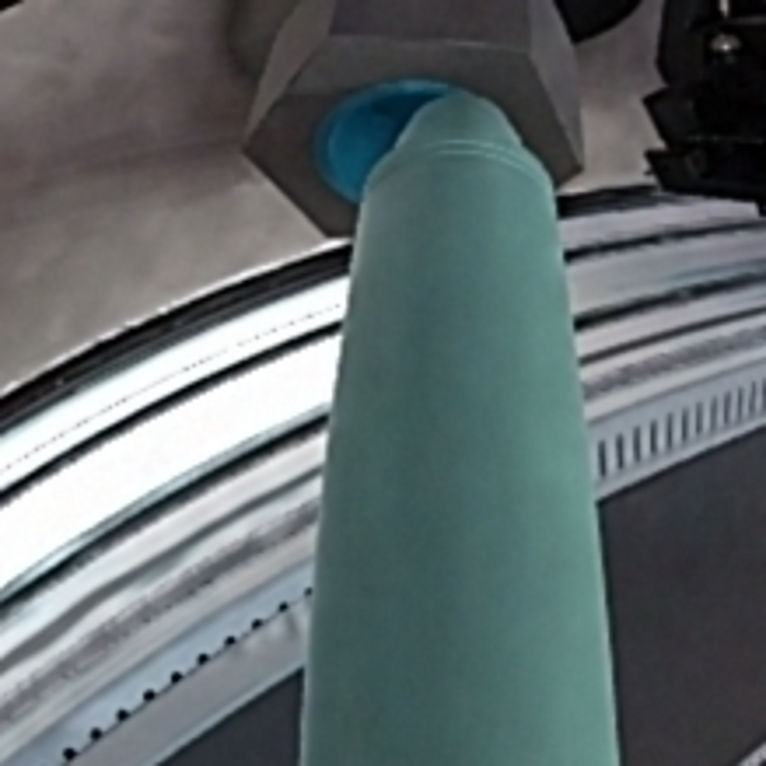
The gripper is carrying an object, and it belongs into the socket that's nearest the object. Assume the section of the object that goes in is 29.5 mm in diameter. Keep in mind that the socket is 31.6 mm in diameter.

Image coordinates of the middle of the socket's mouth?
(413, 152)
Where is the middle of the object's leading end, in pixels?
(459, 128)
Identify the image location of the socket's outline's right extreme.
(498, 156)
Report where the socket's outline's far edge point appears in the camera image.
(411, 205)
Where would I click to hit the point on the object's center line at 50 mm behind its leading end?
(456, 287)
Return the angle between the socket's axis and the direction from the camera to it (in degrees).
40 degrees
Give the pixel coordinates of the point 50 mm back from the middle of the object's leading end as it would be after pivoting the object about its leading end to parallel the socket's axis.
(449, 322)
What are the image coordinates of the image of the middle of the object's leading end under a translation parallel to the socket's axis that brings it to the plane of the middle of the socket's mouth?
(459, 120)
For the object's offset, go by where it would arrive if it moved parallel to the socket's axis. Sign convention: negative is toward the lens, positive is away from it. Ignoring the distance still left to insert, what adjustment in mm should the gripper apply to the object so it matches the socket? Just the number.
9.1
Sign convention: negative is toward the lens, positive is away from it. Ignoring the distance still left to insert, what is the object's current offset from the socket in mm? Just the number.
-9.1
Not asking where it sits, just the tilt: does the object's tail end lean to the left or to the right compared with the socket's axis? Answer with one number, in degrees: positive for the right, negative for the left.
0
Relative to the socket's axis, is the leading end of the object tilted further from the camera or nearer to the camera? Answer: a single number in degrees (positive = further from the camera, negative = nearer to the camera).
9
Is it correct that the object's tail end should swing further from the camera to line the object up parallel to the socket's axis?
yes
